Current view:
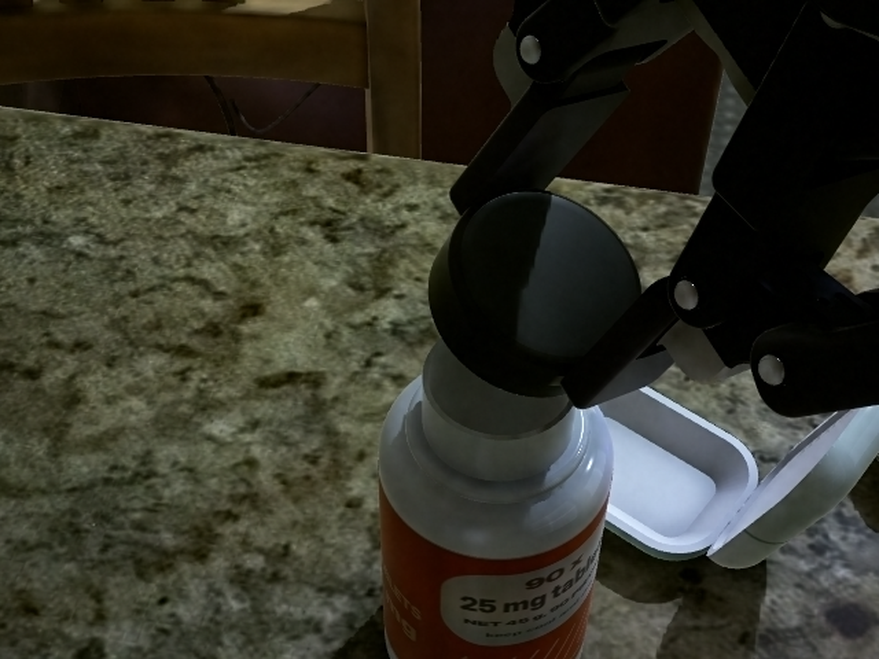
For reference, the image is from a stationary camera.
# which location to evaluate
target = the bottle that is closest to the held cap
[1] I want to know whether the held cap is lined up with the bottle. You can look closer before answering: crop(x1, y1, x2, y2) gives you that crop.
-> crop(330, 180, 730, 580)
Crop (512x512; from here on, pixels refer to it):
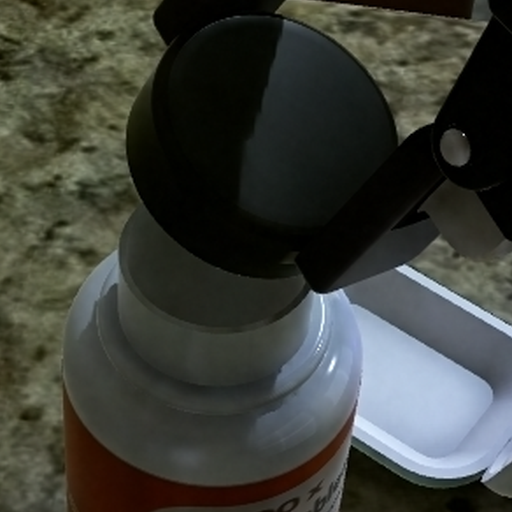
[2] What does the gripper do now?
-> Swing the held cap's top 20° to the left and 9° further from the camera, pivoting on its bottom. Shift the held cap 3 mm to the left and 8 mm nearer to the camera. Then guide it straight on.
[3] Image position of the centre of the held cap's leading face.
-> x=245, y=164
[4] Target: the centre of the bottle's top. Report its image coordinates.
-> x=217, y=252
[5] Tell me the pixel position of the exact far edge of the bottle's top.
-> x=223, y=177
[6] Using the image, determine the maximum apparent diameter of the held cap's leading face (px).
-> 257
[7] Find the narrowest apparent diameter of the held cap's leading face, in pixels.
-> 203
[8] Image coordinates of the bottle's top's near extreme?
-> x=211, y=334
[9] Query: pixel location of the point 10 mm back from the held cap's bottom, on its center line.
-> x=270, y=132
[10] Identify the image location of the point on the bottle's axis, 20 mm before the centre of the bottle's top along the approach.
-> x=223, y=167
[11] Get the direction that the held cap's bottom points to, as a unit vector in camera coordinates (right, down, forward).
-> [-0.33, 0.47, 0.82]
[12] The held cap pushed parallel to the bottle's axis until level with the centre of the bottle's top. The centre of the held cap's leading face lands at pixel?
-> x=241, y=214
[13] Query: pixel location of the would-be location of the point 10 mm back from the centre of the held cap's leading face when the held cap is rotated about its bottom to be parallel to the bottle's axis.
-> x=249, y=120
